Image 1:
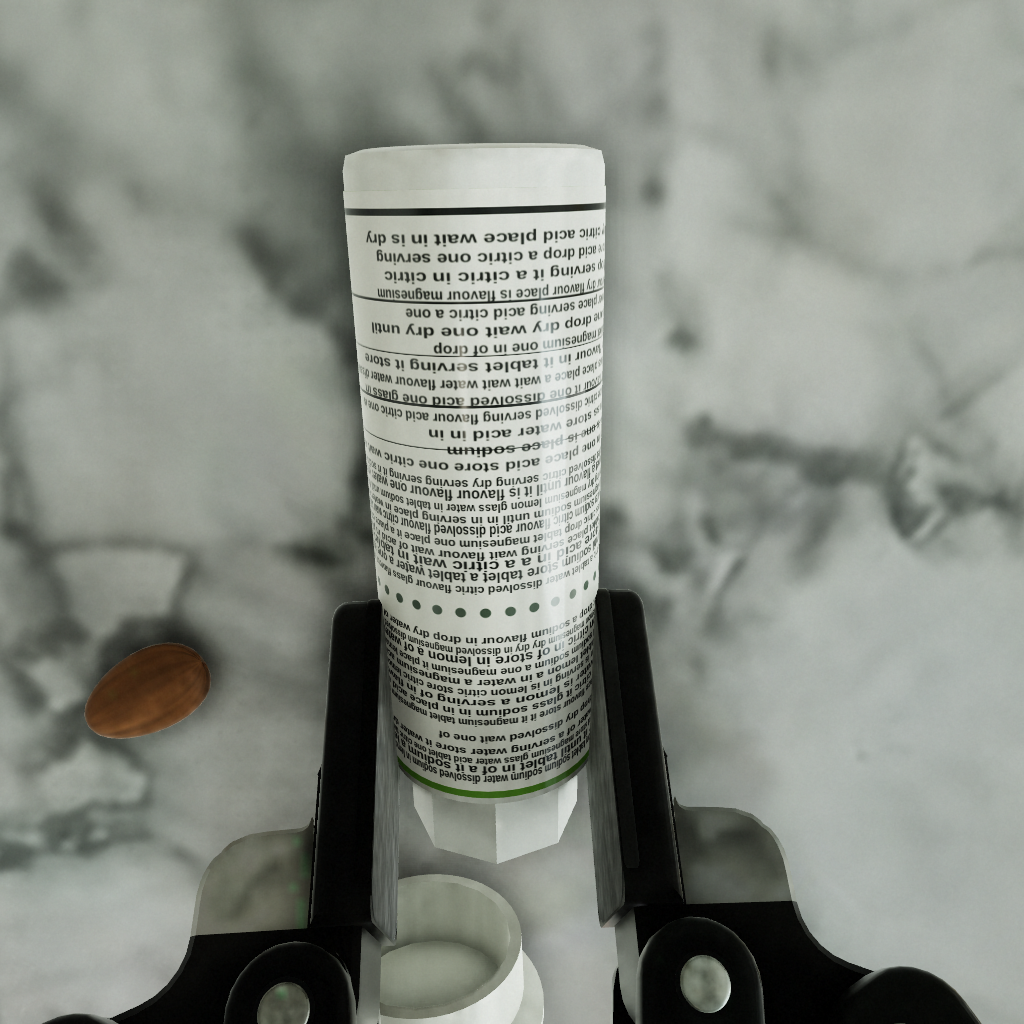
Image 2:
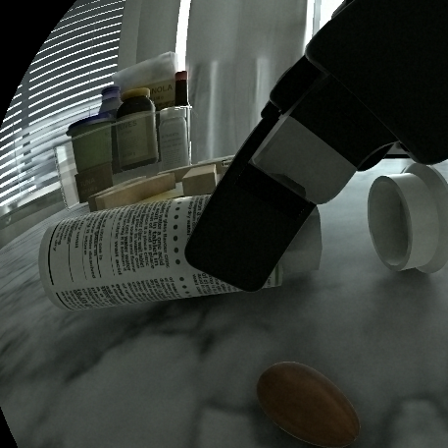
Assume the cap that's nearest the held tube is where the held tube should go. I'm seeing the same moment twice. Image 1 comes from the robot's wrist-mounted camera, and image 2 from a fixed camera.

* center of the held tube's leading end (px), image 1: (495, 803)
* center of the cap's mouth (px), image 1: (425, 938)
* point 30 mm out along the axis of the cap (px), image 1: (415, 757)
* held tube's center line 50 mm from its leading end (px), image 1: (485, 481)
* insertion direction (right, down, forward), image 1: [0.02, 0.97, 0.25]
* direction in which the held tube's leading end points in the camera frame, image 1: [0.02, 0.93, 0.36]
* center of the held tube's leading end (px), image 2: (312, 233)
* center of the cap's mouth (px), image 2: (386, 224)
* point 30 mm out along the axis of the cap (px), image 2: (284, 242)
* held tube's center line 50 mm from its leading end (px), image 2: (154, 249)
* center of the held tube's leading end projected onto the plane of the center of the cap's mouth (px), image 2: (371, 222)
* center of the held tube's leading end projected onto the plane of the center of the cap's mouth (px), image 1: (498, 919)

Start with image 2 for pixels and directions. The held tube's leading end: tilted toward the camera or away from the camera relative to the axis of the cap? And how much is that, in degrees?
away, 3°

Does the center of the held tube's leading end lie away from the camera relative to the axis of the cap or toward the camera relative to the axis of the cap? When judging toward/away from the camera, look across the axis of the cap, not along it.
away

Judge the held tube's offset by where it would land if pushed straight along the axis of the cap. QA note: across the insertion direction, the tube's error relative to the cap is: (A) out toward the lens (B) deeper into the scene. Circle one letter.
B

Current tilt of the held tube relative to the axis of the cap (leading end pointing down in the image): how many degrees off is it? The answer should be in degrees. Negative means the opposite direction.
6
